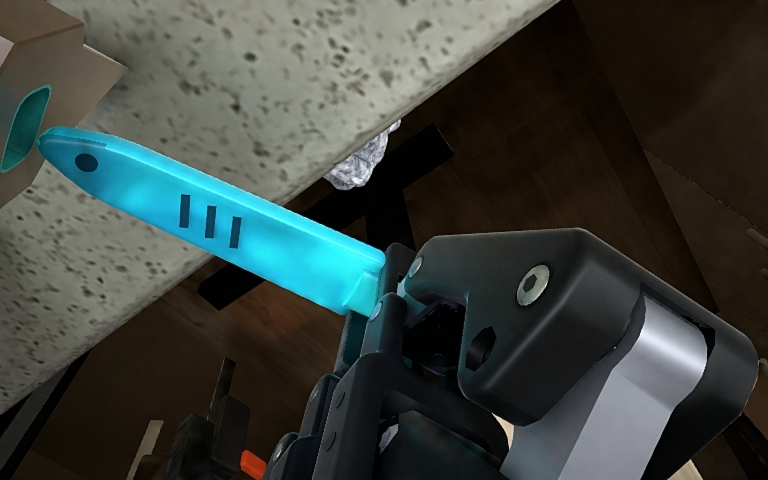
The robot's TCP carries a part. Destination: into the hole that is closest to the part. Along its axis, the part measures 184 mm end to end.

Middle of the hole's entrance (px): x=25, y=129
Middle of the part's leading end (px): x=41, y=136
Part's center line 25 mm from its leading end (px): x=145, y=184
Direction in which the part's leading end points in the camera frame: [-0.83, -0.43, -0.37]
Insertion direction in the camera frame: [-0.83, -0.44, -0.33]
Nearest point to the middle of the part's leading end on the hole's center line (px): x=38, y=135
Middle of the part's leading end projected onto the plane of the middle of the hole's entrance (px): x=28, y=130
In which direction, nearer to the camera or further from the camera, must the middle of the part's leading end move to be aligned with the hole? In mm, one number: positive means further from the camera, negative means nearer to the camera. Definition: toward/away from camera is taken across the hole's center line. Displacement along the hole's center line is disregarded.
-2
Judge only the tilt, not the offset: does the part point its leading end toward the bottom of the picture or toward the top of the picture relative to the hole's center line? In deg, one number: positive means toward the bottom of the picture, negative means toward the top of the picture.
1
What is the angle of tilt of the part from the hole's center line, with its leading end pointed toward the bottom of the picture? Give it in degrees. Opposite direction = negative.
1
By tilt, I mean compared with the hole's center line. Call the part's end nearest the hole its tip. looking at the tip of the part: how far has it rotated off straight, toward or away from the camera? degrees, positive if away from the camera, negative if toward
-2°
